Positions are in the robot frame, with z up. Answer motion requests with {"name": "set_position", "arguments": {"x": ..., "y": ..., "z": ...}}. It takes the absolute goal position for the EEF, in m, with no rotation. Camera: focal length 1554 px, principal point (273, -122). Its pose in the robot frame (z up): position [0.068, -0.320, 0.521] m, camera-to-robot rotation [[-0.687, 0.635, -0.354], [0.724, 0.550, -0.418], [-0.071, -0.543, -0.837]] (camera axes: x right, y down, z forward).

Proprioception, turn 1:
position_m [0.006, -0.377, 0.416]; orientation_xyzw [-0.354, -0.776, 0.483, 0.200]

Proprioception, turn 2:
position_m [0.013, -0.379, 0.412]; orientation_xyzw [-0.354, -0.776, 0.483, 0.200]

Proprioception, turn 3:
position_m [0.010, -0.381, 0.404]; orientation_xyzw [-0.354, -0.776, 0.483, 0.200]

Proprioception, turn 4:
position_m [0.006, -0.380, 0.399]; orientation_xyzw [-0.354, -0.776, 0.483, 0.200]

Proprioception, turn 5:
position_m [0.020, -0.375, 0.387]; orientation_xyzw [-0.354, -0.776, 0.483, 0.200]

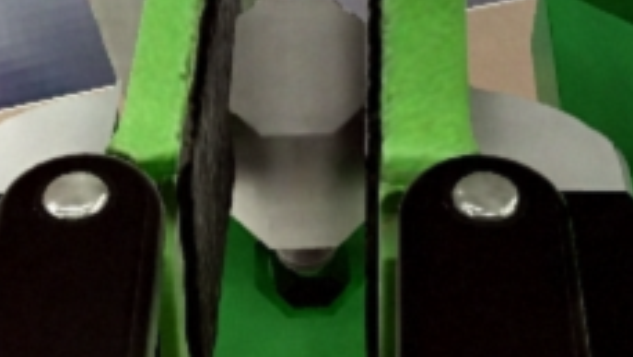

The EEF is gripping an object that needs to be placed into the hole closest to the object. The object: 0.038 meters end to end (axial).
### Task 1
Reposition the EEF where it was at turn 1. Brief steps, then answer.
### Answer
Now at [0.020, -0.375, 0.387]
Move by [-0.014, -0.002, 0.029]
x: 0.020 - 0.014 = 0.006
y: -0.375 - 0.002 = -0.377
z: 0.387 + 0.029 = 0.416
=> {"name": "set_position", "arguments": {"x": 0.006, "y": -0.377, "z": 0.416}}
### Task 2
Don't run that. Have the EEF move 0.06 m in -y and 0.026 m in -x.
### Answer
{"name": "set_position", "arguments": {"x": -0.006, "y": -0.435, "z": 0.387}}
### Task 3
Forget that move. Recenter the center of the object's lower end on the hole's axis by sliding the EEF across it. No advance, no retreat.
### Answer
{"name": "set_position", "arguments": {"x": 0.020, "y": -0.375, "z": 0.387}}
